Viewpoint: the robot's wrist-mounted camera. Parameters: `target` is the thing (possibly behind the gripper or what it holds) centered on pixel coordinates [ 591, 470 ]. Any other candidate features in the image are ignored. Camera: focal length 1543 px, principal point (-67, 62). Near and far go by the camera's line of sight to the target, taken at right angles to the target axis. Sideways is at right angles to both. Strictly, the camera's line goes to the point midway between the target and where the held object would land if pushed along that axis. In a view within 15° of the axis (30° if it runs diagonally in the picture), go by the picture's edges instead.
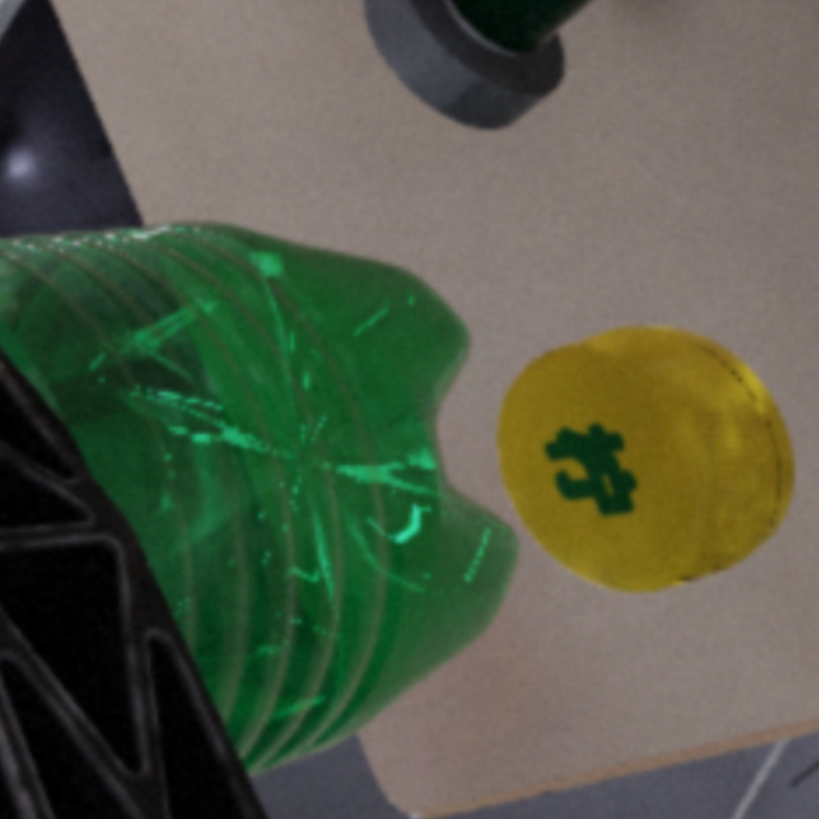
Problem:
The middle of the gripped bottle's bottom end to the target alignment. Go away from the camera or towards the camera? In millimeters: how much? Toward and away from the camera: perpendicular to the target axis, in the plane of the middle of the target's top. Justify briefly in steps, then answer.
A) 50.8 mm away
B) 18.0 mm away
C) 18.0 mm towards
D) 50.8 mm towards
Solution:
Leading end at (329, 453), target at (591, 470)
Gap along the axis ≈ 21.7 mm
Pushed straight on, it lands at (448, 420)
Its miss has a component of 114.7 px away from the camera
Scale that way ≈ 6.37 px/mm
Offset = 114.7 / 6.37 = 18.0 mm
Final answer: C
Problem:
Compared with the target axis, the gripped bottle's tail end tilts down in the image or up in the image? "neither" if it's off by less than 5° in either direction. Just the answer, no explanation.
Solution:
neither
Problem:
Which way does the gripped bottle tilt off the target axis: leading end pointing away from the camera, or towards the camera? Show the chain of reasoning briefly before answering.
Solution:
If it were straight, the gripped bottle would be seen about 46° from end-on
It's seen about 37° from end-on
Its tail end leans 46 - 37 = 9° towards the camera, so its leading end points away from the camera
Final answer: Away
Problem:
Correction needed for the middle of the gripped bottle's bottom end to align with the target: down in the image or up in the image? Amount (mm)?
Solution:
10.4 mm down
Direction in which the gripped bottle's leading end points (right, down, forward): [0.76, 0.02, 0.64]
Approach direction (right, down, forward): [0.84, -0.06, 0.53]
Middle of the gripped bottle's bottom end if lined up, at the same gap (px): (470, 509)
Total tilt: 9°
